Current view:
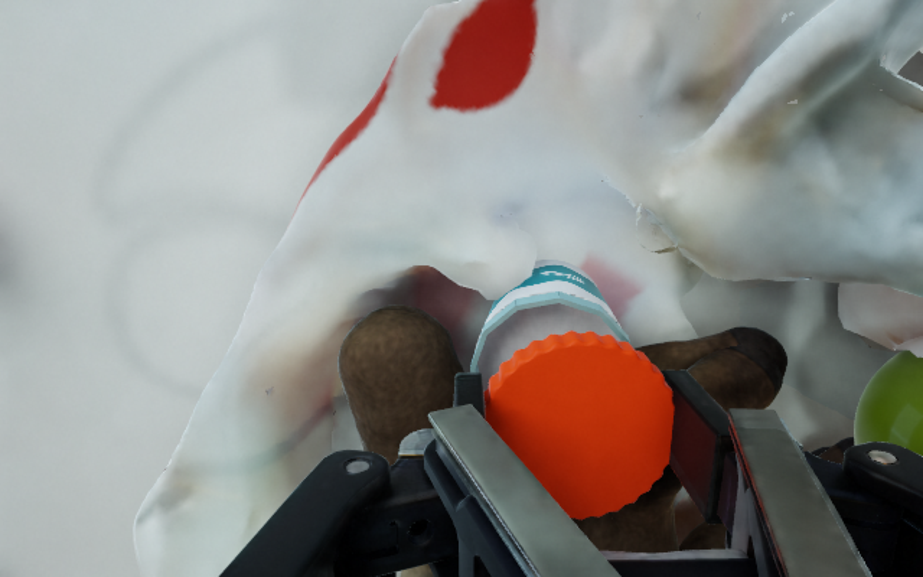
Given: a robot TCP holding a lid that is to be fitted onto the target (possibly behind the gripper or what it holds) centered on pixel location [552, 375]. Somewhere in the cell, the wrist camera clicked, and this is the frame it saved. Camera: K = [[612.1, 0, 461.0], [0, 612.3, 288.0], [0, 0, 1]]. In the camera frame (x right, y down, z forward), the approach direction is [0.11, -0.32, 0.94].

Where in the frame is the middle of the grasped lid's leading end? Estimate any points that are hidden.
(573, 420)

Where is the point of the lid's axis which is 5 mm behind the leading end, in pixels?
(577, 430)

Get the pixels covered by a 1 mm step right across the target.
3.6

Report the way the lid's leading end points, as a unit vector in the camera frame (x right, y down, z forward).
[-0.01, -0.28, 0.96]

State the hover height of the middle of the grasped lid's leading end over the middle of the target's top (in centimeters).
0.91 cm

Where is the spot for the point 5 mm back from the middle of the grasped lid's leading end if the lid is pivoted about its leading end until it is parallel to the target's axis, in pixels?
(574, 430)

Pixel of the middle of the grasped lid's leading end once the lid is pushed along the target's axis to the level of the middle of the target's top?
(571, 403)

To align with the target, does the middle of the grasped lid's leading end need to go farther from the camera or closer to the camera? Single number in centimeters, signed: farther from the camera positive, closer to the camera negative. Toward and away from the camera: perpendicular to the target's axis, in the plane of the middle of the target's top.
-0.90

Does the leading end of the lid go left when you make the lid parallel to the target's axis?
No
